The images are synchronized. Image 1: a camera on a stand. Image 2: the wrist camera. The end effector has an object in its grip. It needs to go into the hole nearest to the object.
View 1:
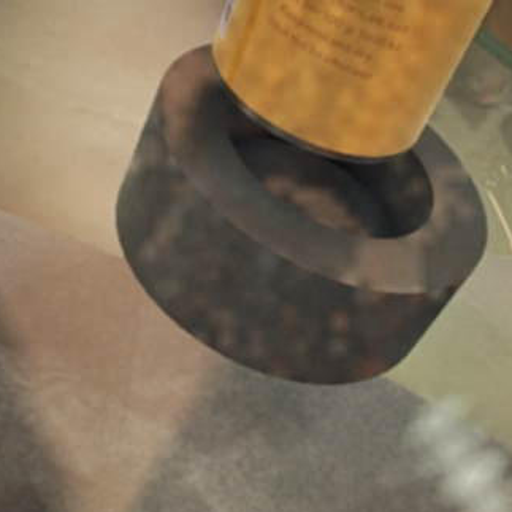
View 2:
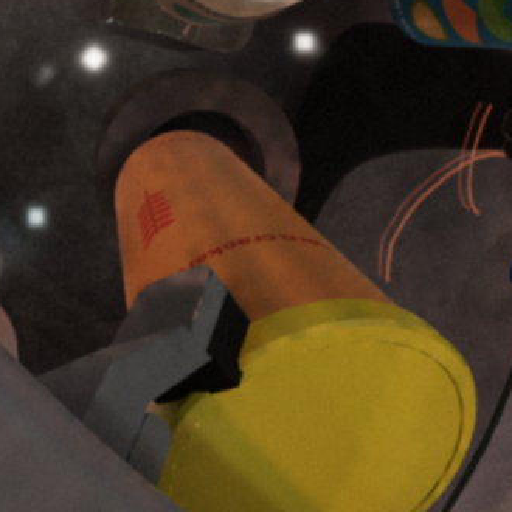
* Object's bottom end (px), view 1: [317, 91]
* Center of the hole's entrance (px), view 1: [334, 155]
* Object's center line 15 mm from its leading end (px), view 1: [335, 50]
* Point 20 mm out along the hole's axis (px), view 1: [362, 105]
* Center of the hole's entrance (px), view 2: [202, 177]
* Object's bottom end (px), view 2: [181, 195]
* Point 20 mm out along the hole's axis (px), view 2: [211, 185]
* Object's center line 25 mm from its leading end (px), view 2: [189, 210]
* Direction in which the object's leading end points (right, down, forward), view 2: [-0.26, -0.25, 0.93]
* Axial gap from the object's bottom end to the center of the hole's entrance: 13 mm
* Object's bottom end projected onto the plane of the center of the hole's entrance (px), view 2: [177, 189]
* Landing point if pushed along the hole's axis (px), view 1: [300, 124]

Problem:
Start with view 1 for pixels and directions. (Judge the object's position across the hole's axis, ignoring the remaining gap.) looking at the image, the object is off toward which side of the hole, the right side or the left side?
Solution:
the left side

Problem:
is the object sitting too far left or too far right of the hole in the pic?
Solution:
too far left

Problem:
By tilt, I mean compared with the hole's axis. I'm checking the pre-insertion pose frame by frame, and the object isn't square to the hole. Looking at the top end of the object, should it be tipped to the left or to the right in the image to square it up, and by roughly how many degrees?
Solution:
To the right, about 3°

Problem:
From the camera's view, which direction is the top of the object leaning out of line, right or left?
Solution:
Left

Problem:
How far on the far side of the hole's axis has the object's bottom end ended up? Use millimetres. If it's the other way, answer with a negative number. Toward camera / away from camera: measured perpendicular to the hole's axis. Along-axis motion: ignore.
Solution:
+6
